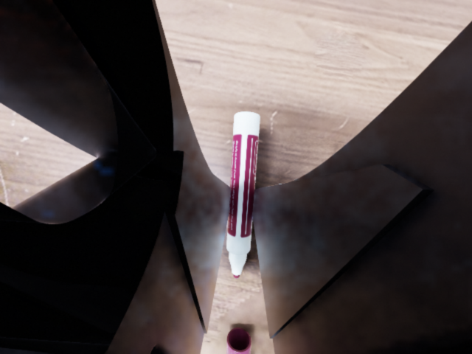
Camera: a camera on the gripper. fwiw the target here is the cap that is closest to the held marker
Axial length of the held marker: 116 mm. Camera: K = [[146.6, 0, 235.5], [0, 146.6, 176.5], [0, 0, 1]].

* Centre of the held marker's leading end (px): (236, 277)
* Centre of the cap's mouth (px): (239, 338)
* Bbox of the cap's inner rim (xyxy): [228, 328, 249, 350]
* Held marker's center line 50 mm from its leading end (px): (240, 213)
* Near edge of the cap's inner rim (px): (238, 350)
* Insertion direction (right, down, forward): [-0.06, 0.99, -0.08]
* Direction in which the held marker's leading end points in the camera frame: [-0.06, 0.99, 0.13]
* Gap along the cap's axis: 36 mm
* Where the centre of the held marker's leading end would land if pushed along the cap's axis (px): (233, 329)
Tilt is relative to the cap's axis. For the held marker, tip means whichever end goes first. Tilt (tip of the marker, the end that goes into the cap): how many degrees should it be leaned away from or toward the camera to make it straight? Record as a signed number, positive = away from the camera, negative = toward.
-12°
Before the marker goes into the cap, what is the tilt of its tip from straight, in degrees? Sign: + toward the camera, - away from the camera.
-12°
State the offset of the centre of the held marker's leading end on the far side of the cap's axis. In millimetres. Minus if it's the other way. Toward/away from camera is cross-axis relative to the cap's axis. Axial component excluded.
6
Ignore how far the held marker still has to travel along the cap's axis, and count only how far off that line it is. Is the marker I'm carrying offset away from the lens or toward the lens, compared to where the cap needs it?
It's offset away from the lens.
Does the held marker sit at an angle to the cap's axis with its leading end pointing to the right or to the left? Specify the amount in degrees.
Left, 1°
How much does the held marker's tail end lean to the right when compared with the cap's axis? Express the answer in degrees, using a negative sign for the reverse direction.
1
